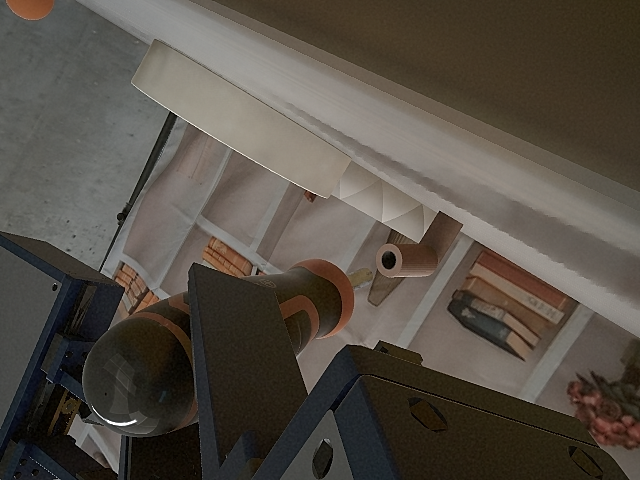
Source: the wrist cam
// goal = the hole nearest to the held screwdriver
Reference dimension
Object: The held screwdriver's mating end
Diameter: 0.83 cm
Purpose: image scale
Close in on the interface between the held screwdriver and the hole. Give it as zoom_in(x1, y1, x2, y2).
zoom_in(300, 220, 420, 340)
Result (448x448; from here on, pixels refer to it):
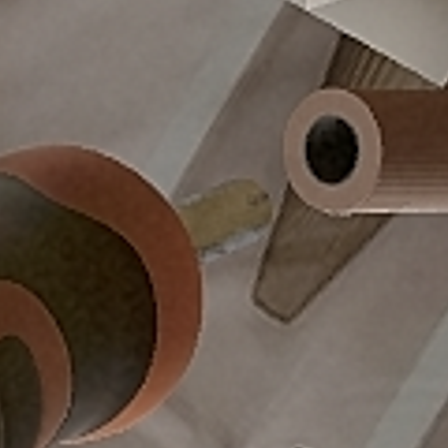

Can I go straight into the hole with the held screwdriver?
Not yet. Tilt the held screwdriver's back end 9° toward the top of the picture and 18° to the far side, pivoting on its leading end. Move the held screwdriver 7.7 mm toward the top of the picture and 2.3 mm to the far side. Then push it straight in.
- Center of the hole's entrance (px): [331, 150]
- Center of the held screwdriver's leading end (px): [242, 209]
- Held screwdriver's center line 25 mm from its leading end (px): [163, 245]
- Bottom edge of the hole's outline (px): [332, 183]
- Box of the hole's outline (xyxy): [305, 116, 358, 183]
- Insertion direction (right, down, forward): [0.70, 0.02, 0.72]
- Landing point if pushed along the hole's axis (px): [346, 207]
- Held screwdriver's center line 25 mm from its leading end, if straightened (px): [109, 213]
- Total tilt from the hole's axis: 20°
